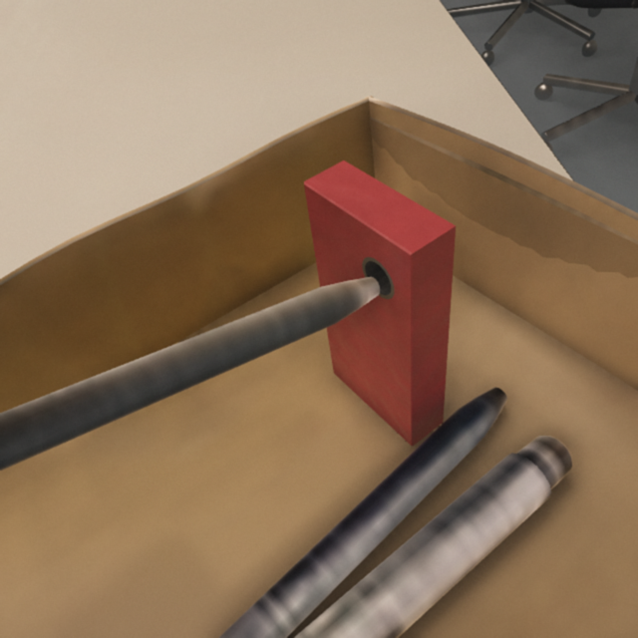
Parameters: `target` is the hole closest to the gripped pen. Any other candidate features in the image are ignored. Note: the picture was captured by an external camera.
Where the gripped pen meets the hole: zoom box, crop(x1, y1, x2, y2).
crop(270, 210, 430, 370)
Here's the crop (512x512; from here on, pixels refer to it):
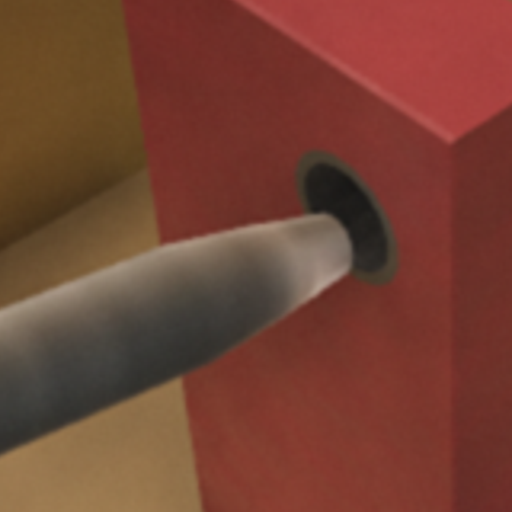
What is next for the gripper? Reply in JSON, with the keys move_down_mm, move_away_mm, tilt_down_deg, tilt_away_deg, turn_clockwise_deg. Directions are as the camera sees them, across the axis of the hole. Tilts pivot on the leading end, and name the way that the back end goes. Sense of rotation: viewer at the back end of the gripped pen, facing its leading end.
{"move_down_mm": -1.2, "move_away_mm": -1.9, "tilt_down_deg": 8, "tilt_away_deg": 10, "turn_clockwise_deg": 0}
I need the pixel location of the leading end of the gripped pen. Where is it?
(330, 244)
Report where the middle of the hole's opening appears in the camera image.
(345, 218)
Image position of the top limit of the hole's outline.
(311, 165)
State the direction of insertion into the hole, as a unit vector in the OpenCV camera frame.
[0.79, -0.51, 0.35]
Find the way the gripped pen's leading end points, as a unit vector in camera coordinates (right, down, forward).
[0.80, -0.34, 0.50]
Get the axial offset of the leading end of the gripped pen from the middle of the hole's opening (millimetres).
1.7
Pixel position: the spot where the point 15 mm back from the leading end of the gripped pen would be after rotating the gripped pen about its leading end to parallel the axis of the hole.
(199, 329)
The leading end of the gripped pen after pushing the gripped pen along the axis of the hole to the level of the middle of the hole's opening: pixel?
(345, 235)
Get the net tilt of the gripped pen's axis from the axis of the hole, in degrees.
13
